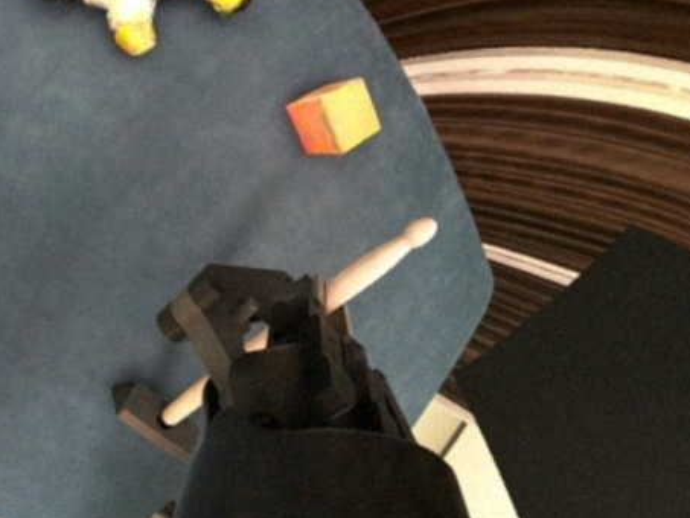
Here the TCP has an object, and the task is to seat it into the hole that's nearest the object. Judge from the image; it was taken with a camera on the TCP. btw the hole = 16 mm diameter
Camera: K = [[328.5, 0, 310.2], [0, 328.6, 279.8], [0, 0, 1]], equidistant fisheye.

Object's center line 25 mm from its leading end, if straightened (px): [185, 406]
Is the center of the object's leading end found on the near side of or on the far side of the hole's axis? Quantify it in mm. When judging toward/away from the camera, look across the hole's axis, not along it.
Far side, 5 mm
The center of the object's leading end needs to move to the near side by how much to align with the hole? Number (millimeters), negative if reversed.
5
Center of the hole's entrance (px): [164, 420]
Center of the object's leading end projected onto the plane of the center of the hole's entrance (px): [168, 418]
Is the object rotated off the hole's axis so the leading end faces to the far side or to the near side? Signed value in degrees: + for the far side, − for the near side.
2
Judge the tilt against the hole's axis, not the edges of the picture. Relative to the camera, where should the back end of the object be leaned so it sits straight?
Away from the camera
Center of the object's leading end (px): [168, 417]
